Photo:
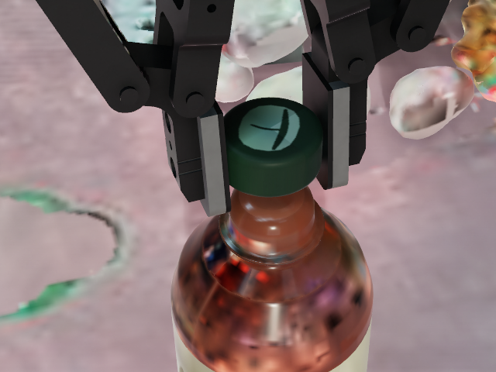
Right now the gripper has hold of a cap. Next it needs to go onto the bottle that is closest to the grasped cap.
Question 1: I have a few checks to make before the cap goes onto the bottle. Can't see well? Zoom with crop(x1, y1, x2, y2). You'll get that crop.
crop(190, 90, 330, 230)
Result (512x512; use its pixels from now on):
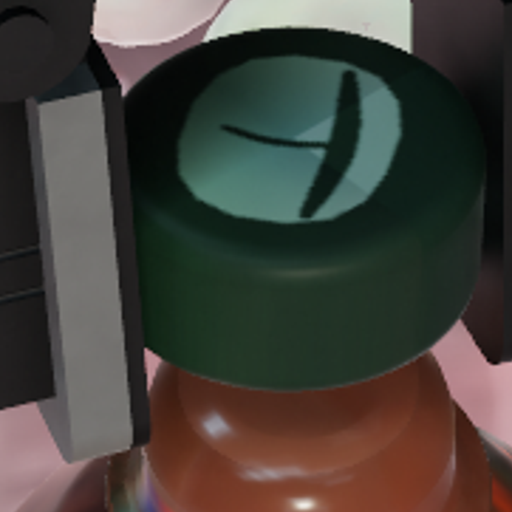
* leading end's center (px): (287, 274)
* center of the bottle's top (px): (300, 374)
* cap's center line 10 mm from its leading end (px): (287, 186)
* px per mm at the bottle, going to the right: 12.1
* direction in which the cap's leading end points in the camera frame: [0.01, 0.69, 0.72]
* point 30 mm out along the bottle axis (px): (303, 119)
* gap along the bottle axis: 6.8 mm
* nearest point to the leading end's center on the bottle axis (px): (301, 319)
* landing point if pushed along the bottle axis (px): (286, 329)
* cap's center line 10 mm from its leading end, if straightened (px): (288, 190)

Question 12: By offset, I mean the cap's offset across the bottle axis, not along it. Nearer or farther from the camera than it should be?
farther

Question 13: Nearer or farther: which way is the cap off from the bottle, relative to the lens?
Farther
